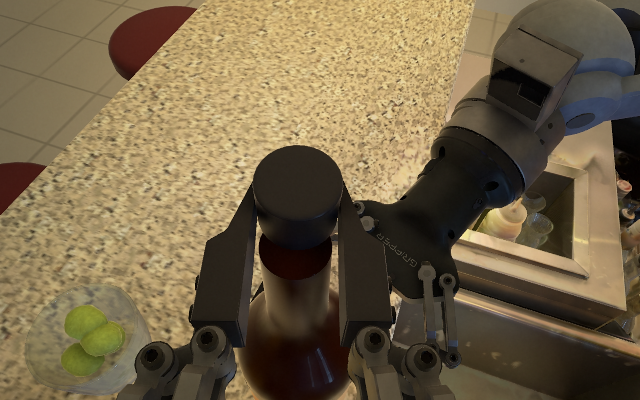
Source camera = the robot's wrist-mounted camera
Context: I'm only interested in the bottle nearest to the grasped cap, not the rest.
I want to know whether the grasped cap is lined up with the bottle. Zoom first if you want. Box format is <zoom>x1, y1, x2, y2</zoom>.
<zoom>180, 120, 380, 320</zoom>
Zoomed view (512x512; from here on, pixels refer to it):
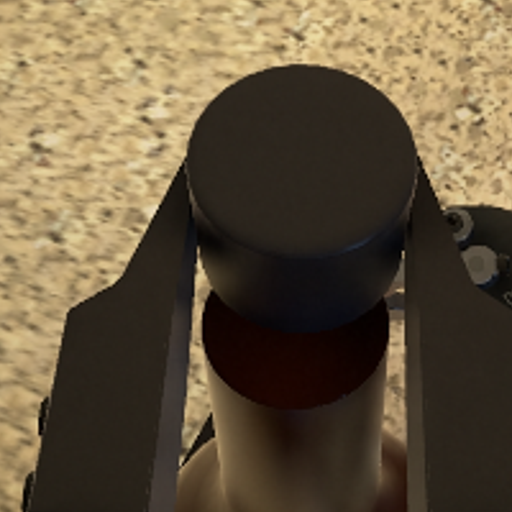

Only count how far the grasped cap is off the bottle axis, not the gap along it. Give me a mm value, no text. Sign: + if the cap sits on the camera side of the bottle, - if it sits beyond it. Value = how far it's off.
-12

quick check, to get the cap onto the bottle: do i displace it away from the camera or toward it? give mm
toward the camera, 12 mm

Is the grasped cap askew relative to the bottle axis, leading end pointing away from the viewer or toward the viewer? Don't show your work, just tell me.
away

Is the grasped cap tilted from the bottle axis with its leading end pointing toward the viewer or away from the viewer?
away

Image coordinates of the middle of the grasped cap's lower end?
[301, 239]

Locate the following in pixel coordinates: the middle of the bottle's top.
[295, 318]

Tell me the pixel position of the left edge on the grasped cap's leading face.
[198, 241]

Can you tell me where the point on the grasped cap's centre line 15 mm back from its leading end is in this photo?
[302, 187]

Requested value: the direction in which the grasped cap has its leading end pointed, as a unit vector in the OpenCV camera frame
[-0.05, 0.50, 0.86]

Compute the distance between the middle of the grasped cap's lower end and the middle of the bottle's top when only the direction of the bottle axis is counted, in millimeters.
3

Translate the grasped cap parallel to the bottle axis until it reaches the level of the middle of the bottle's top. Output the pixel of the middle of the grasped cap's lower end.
[301, 249]

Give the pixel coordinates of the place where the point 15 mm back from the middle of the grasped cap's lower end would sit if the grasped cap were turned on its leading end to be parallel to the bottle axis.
[300, 180]
